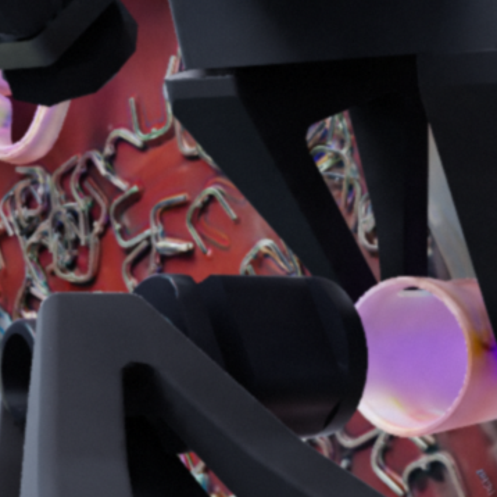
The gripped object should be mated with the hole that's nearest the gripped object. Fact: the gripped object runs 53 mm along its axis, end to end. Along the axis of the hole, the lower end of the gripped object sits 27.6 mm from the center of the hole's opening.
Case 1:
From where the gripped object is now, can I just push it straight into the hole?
No. Tilt the gripped object's tail end 13° nearer to the camera, pivoting on its leading end. Move the gripped object 2 mm toward the bottom of the picture. Then slide it straight in.

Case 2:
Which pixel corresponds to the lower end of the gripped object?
(317, 356)

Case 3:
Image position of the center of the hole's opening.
(402, 357)

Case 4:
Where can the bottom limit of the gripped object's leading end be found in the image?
(323, 436)

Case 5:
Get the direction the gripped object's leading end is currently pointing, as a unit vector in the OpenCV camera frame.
[0.73, -0.03, 0.69]

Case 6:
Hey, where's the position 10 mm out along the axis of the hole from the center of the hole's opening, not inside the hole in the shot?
(374, 360)

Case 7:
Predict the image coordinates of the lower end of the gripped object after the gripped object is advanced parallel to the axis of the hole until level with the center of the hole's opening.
(403, 349)
